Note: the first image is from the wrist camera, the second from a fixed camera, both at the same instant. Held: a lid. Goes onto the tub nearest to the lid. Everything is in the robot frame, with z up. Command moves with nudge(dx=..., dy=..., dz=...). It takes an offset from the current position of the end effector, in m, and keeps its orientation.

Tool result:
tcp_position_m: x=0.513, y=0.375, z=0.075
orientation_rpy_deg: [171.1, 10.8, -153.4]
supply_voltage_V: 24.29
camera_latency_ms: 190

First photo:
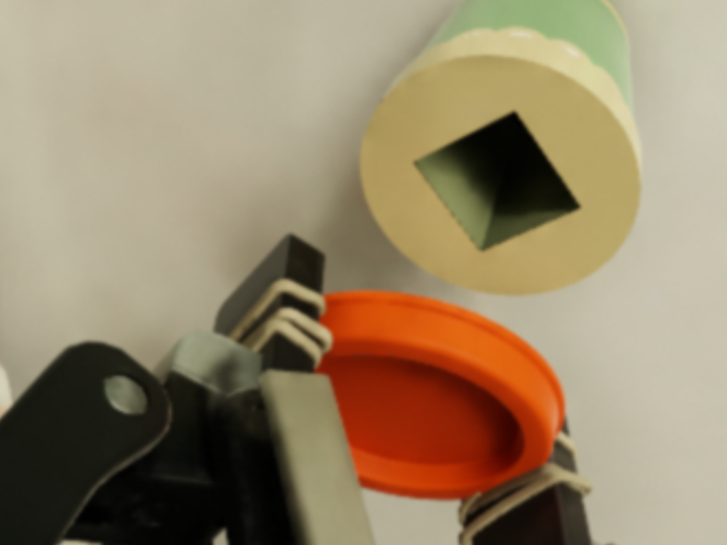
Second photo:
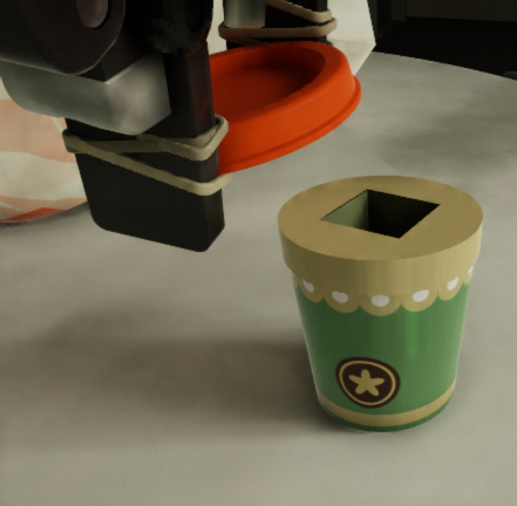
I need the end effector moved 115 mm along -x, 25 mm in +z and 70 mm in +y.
nudge(dx=-0.115, dy=0.070, dz=0.025)
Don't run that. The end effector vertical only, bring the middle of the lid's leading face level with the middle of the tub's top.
nudge(dx=0.000, dy=0.000, dz=-0.022)
